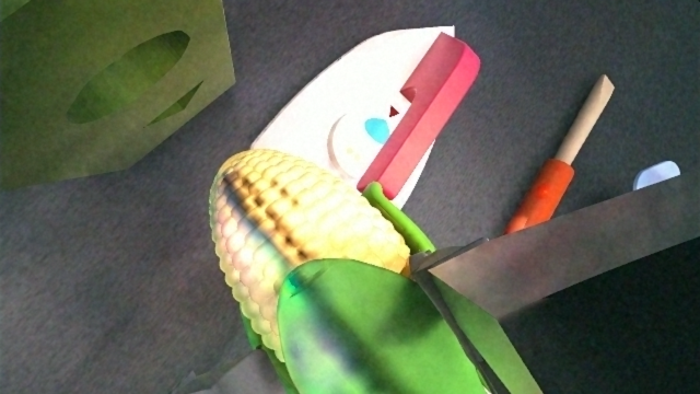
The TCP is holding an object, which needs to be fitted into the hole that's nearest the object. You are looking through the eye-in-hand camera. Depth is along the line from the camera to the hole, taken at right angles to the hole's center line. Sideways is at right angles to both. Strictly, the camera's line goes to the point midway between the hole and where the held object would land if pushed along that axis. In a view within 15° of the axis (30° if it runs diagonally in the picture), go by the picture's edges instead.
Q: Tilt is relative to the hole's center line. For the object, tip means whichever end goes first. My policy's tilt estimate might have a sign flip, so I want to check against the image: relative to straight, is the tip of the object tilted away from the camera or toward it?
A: The tip is tilted away from the camera.
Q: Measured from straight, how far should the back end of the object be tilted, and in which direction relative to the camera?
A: 10°, away from the camera
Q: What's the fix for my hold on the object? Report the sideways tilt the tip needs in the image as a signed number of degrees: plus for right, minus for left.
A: -3°
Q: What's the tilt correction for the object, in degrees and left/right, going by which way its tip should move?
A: 3° left
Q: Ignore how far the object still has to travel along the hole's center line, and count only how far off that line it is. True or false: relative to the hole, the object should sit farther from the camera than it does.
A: True
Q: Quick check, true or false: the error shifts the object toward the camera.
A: True
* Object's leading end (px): [229, 158]
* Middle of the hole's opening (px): [132, 78]
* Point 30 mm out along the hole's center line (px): [231, 185]
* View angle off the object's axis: 80 degrees
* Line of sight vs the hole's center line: 75 degrees
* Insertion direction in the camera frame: [-0.62, -0.74, -0.25]
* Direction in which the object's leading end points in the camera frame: [-0.62, -0.78, -0.07]
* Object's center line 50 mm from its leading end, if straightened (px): [365, 309]
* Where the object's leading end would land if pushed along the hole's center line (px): [145, 65]
